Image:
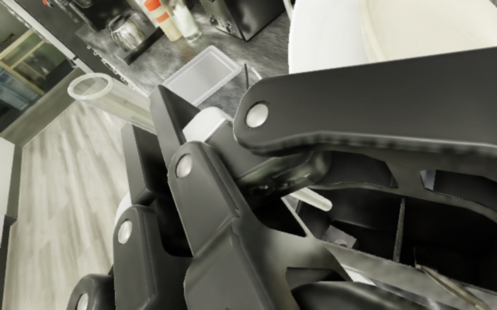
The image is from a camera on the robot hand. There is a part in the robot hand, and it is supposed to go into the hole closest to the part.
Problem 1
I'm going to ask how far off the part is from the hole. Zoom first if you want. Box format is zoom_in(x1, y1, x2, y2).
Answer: zoom_in(290, 170, 390, 270)
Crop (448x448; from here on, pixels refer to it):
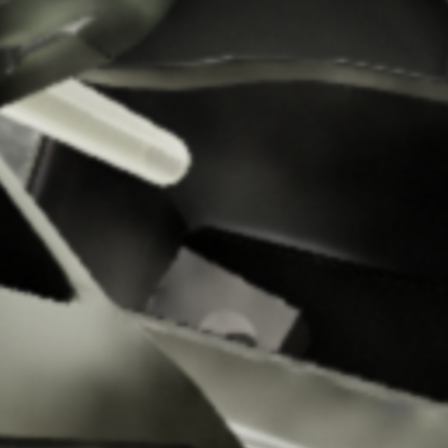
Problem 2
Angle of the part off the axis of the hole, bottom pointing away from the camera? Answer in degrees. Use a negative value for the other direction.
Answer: +8
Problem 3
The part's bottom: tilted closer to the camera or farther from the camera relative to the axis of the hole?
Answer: Farther
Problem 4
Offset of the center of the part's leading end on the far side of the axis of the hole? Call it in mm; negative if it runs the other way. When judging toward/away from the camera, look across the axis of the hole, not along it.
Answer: +7
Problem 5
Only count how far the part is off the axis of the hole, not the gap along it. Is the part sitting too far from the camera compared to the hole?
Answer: Yes
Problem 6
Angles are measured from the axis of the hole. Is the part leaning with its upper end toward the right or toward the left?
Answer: Its upper end is leaning toward the left.
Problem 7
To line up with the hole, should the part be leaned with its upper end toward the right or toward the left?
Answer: Its upper end should be leaned toward the right.
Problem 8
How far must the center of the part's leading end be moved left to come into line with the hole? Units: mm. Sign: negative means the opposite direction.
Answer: +7
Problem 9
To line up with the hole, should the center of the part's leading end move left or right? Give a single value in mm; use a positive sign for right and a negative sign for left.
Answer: -7
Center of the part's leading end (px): (164, 159)
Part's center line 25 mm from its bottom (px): (119, 137)
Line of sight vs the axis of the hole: 17 degrees
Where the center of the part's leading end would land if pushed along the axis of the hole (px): (236, 300)
